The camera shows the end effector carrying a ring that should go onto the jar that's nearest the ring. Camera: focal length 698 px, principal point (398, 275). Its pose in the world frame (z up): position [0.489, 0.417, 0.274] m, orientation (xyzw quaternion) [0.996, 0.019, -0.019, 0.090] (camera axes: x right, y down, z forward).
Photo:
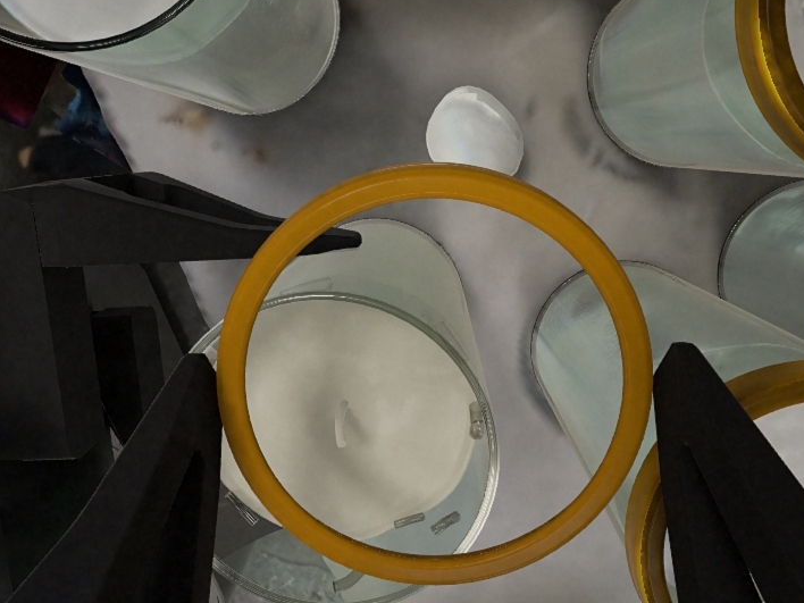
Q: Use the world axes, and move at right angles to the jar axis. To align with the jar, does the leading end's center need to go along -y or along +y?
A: -y
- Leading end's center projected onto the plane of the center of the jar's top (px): (431, 358)
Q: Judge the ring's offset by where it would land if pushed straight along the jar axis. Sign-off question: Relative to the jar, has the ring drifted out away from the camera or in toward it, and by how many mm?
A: In toward the camera, 25.1 mm
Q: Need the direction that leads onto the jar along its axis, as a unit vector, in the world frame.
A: [0.00, 0.00, -1.00]
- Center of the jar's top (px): (326, 459)
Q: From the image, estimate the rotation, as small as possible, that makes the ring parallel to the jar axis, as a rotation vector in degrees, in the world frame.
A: [0, 0, 0]
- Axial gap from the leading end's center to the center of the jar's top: 9.2 mm
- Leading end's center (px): (431, 372)
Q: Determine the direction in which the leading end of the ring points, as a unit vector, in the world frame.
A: [-0.01, 0.00, -1.00]
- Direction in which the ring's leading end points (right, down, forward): [0.03, -0.18, 0.98]
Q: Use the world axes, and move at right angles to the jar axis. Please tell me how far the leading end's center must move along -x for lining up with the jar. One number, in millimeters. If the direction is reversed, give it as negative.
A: 20.3
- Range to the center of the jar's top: 14.6 cm
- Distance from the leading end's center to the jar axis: 30.2 mm
